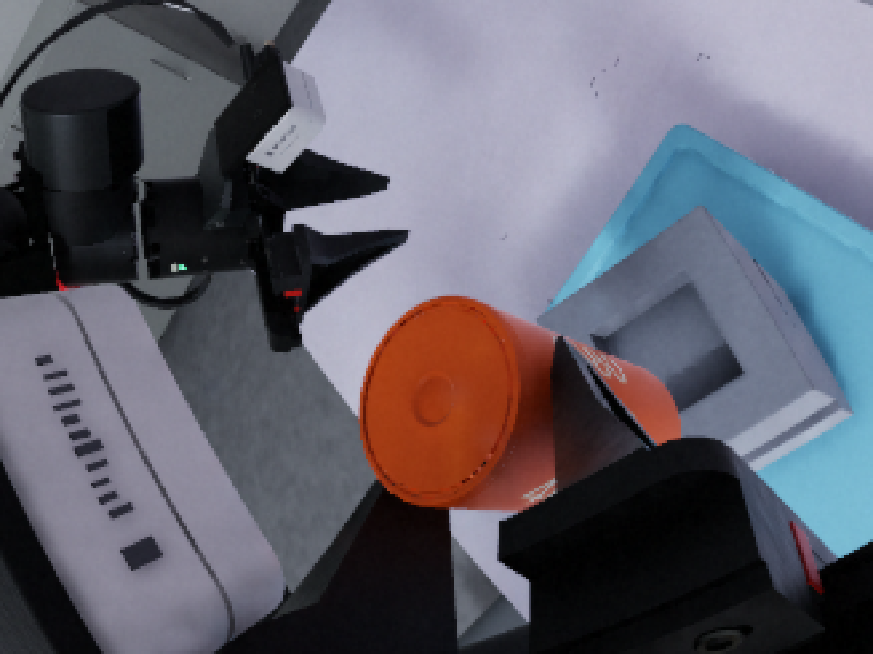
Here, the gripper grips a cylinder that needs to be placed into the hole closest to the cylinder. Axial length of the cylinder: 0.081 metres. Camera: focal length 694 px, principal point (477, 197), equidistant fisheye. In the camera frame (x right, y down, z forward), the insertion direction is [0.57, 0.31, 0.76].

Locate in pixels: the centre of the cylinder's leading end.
(610, 437)
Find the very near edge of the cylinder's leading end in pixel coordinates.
(679, 453)
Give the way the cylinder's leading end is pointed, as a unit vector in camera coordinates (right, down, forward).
[0.62, 0.37, 0.69]
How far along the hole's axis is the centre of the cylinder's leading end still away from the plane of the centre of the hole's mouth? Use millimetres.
Hard to tell from this far: about 55 to 85 mm. A closer look would help.
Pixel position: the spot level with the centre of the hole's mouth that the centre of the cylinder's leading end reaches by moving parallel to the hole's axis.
(682, 439)
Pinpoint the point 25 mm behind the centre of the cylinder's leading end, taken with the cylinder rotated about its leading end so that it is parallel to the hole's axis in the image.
(572, 436)
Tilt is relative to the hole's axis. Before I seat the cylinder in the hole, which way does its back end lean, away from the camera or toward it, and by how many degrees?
Away from the camera, by 4 degrees.
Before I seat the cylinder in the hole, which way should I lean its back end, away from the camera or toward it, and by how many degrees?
Toward the camera, by 4 degrees.
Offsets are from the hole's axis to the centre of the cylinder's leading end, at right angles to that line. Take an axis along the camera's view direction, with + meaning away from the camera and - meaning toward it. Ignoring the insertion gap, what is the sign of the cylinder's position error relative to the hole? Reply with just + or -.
-
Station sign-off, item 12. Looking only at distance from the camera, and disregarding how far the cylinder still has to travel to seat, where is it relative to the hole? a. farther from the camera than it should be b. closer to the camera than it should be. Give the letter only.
b
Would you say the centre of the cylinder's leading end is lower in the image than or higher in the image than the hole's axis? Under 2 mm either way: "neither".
lower
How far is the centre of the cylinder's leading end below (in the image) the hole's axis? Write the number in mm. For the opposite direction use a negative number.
32.4
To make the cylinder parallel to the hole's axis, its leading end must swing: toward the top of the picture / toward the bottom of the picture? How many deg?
3° up
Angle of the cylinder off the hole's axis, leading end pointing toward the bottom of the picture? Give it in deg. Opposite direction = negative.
3
